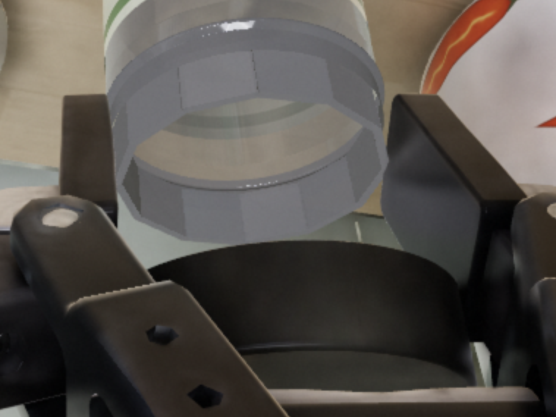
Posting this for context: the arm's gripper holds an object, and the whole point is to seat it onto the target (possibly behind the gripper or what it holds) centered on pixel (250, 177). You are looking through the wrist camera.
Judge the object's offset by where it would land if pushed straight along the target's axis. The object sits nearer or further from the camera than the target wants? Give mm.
Nearer, 5.9 mm.

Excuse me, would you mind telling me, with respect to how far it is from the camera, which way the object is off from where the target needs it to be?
Too near the camera

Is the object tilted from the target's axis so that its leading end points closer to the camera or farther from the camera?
closer

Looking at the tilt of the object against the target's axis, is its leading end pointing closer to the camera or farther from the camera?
closer

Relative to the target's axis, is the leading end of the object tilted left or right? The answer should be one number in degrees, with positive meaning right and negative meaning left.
1.5

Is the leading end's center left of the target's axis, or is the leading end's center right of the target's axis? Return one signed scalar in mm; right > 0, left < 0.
0.7

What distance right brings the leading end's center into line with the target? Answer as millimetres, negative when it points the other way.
-0.7

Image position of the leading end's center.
(275, 311)

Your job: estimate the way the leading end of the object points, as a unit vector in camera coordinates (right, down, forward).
[-0.02, -0.84, 0.55]

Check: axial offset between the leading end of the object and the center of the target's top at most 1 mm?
no

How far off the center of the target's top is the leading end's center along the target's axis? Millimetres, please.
26.7 mm

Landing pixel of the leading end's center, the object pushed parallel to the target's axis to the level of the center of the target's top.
(252, 156)

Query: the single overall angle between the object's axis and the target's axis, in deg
6.1°
